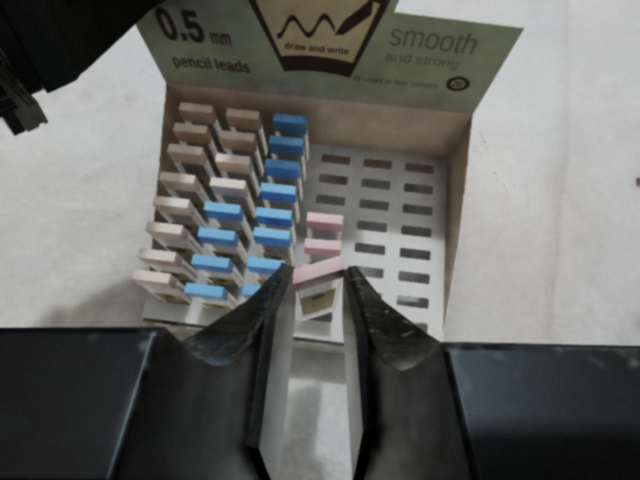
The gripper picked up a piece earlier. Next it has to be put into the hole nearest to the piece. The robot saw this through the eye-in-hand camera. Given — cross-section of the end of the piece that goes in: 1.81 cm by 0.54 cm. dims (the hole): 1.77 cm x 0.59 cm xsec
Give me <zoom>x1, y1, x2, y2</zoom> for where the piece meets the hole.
<zoom>260, 260, 360, 360</zoom>
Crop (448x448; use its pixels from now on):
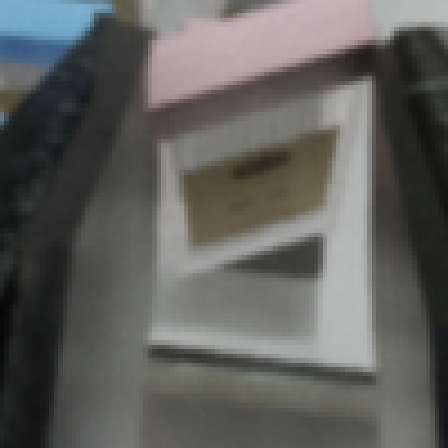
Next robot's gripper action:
Turn the piece 24.6 degrees clockwise, as seen from its upper end. Move the piece 3 mm toward the top of the picture. Then guide it straight in.
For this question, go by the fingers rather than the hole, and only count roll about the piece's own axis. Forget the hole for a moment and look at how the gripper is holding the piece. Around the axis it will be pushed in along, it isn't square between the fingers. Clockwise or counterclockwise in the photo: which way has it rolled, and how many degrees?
counterclockwise, 18.6 degrees
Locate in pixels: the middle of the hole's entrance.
(251, 248)
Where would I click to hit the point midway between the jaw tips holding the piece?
(257, 13)
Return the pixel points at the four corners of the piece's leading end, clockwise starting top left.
(163, 233), (321, 184), (337, 230), (177, 281)
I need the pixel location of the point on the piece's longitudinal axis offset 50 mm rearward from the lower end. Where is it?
(252, 121)
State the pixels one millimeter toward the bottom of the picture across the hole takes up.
8.2
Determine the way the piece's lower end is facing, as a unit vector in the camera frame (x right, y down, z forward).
[-0.01, 0.34, 0.94]
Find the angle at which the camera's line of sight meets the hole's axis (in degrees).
10.1 degrees
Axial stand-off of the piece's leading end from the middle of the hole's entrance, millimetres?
Unclear from nearly end-on: roughly 12 to 37 mm. A side view would settle it.
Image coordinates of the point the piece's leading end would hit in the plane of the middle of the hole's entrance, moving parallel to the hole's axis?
(252, 275)
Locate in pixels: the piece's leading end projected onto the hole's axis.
(249, 202)
